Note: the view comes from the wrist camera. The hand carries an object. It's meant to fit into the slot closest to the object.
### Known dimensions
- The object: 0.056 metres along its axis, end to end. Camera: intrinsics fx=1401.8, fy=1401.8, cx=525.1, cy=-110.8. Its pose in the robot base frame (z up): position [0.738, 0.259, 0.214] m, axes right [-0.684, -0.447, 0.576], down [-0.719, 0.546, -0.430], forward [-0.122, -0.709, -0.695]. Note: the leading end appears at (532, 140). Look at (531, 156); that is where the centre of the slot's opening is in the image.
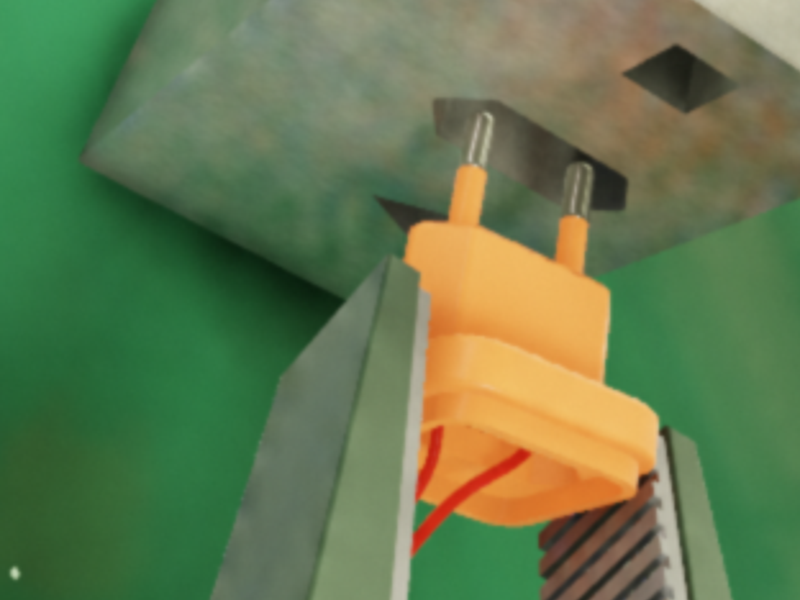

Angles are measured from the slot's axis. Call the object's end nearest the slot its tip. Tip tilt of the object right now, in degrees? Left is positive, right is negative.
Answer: +5°
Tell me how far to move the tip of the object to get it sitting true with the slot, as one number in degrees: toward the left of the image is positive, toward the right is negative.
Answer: -5°
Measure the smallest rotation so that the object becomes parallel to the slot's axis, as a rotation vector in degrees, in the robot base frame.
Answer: [-3, -1, -5]
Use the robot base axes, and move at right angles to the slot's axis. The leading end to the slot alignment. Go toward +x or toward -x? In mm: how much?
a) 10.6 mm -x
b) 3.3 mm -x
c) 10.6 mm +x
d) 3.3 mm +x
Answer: b
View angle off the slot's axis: 61°
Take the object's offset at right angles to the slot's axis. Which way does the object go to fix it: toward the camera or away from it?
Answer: Away from the camera, 6.6 mm.
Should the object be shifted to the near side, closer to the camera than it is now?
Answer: No
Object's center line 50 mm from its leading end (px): (477, 511)
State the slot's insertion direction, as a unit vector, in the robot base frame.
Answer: [0.30, -0.95, 0.00]
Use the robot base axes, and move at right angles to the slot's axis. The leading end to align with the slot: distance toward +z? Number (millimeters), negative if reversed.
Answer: -5.6
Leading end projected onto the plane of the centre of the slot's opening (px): (534, 133)
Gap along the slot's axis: 1.3 mm
